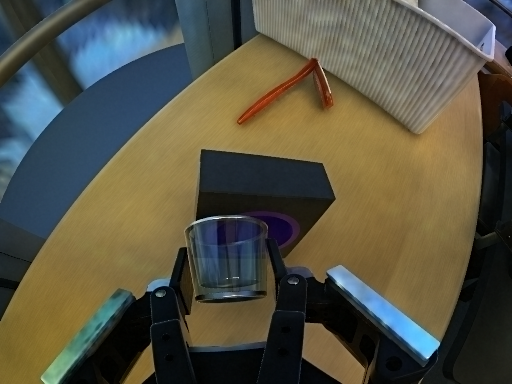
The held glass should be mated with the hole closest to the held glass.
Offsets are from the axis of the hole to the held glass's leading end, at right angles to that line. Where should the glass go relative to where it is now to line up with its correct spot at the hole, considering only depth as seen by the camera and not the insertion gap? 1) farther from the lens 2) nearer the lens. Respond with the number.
1
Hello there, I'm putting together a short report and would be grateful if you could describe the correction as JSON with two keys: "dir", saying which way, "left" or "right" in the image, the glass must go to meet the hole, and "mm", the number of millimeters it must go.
{"dir": "right", "mm": 16}
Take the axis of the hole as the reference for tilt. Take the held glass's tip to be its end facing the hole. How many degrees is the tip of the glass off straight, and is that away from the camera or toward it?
8°, toward the camera
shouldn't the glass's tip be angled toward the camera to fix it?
no
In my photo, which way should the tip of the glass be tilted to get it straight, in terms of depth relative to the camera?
Away from the camera
